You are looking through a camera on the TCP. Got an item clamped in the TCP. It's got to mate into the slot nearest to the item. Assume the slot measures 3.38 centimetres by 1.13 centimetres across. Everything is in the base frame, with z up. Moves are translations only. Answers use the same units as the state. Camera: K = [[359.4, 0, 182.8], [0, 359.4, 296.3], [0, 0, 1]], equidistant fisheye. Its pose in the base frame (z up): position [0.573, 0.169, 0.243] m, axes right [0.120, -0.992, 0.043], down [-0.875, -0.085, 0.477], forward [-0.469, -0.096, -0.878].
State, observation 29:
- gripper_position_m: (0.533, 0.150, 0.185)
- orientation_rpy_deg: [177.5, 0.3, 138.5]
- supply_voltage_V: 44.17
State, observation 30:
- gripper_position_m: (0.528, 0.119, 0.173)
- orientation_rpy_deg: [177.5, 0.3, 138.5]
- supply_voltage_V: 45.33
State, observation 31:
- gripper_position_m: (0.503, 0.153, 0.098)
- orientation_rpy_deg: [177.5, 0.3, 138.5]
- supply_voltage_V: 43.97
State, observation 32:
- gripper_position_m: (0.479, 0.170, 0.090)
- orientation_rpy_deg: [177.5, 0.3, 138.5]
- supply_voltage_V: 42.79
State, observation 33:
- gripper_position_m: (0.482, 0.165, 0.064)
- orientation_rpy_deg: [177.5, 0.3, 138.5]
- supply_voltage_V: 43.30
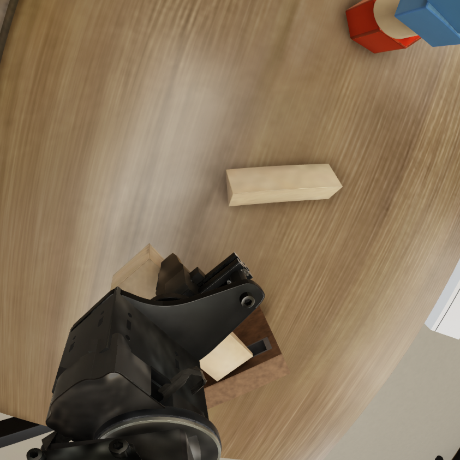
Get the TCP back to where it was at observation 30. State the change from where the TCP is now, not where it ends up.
(0.046, -0.046, 0.109)
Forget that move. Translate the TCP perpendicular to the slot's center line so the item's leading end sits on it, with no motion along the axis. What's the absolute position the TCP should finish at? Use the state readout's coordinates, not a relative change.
(0.485, 0.161, 0.047)
